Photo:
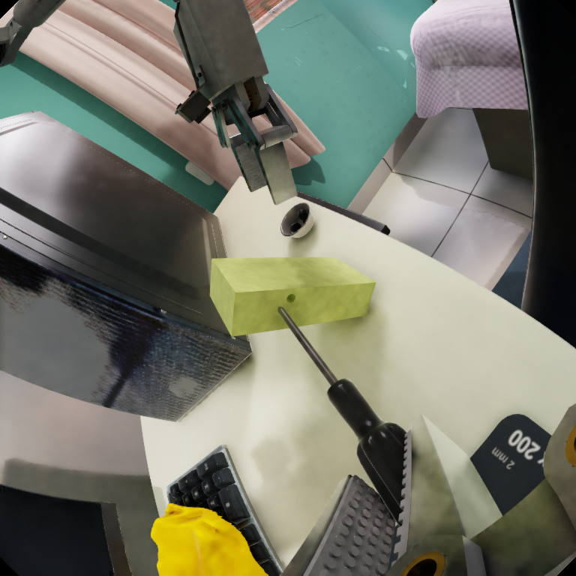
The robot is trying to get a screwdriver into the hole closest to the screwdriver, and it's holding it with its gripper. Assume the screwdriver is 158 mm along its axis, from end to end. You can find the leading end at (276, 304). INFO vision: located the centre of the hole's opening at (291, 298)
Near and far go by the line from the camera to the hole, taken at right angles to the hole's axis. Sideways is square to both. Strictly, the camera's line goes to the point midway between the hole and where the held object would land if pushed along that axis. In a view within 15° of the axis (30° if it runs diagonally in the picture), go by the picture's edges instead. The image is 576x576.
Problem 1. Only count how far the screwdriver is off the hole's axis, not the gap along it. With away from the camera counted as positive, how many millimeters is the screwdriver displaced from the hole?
-6.1 mm

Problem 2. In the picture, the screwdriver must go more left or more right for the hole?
More right

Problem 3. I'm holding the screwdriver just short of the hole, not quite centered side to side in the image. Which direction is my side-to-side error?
Leftward.

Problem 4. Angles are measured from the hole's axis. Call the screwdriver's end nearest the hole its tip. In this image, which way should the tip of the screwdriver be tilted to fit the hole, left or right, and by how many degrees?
Left, 4 degrees

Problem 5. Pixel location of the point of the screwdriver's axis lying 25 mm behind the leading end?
(295, 330)

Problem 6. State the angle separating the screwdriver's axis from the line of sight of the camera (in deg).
40

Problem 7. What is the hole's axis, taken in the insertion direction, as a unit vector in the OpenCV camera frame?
[-0.47, -0.43, 0.77]

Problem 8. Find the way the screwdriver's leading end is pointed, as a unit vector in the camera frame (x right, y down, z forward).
[-0.41, -0.47, 0.78]

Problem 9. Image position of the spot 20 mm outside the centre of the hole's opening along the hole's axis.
(309, 315)

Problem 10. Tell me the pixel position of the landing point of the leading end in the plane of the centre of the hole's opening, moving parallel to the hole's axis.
(275, 302)

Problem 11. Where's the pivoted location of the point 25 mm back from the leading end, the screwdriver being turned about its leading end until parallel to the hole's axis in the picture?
(299, 328)
